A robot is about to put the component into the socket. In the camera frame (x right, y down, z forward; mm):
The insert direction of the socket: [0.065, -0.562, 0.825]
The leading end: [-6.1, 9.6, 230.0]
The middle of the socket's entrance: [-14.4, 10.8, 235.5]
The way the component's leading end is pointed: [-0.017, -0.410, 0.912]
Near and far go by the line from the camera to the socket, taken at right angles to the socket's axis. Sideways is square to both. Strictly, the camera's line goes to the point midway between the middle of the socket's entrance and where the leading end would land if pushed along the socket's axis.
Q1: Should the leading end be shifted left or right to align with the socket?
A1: left
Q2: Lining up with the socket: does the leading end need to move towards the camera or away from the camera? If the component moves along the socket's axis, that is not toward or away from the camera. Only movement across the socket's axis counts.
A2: away
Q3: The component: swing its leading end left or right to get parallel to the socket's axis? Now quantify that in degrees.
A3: right, 3.0°
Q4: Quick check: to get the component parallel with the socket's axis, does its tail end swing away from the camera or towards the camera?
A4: away
